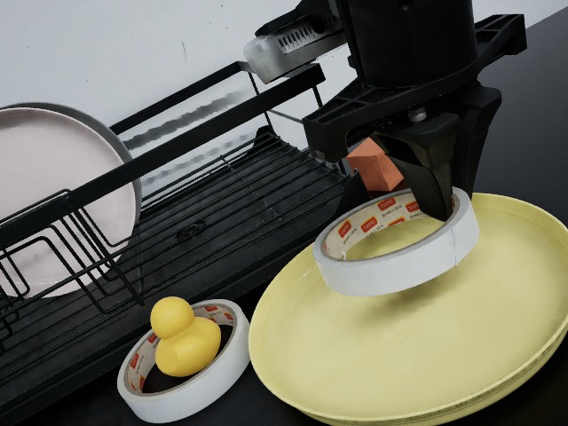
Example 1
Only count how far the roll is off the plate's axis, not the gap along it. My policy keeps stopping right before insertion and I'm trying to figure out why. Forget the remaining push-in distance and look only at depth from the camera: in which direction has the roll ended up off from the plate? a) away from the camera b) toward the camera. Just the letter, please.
a
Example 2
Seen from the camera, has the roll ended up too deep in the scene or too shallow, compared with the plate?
Too deep
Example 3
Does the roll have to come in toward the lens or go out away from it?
in
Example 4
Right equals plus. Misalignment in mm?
8.0 mm
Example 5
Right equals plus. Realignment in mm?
-8.0 mm
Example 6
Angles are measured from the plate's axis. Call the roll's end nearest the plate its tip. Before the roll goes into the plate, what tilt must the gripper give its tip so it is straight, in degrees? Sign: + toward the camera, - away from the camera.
-6°
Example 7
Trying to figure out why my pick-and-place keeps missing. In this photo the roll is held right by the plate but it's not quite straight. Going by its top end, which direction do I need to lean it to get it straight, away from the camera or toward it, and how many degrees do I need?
Toward the camera, 6°
